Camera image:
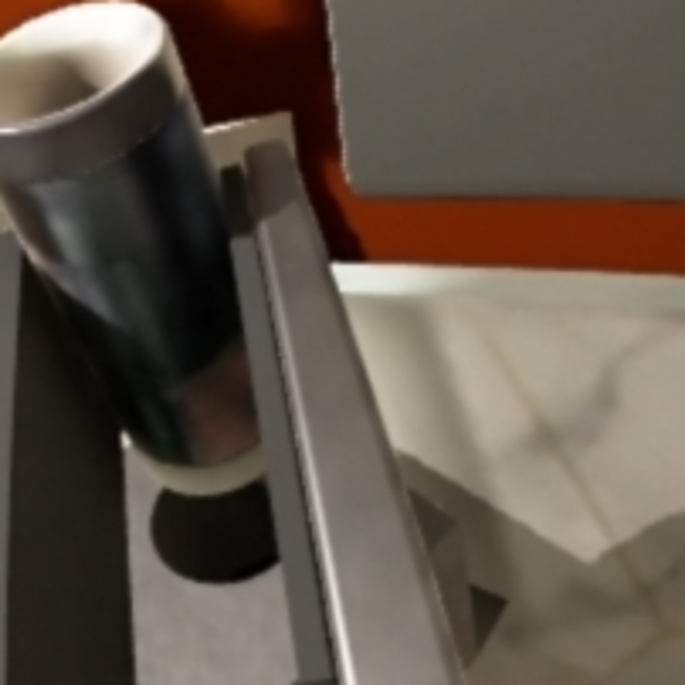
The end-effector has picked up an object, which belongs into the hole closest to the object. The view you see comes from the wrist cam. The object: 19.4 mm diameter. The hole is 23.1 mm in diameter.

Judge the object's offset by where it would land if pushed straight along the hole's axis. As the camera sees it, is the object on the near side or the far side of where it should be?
the near side

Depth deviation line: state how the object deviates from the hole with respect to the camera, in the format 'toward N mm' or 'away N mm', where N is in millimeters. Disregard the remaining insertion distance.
toward 5.1 mm

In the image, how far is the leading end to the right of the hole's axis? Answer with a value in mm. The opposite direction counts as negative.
2.8

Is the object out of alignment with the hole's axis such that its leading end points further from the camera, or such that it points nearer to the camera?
further

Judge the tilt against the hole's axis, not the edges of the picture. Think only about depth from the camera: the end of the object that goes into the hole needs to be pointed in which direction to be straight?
Toward the camera
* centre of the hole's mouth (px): (229, 512)
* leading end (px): (216, 428)
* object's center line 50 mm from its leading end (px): (63, 76)
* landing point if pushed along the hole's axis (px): (260, 531)
